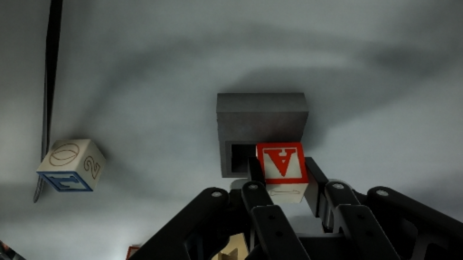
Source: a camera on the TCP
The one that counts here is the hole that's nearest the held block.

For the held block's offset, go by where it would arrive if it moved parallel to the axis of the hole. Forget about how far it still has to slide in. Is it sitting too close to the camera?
Yes
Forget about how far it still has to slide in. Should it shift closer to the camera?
No
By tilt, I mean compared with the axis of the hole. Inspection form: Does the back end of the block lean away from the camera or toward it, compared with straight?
The back end leans 5° away from the camera.
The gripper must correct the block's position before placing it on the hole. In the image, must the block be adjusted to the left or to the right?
To the left
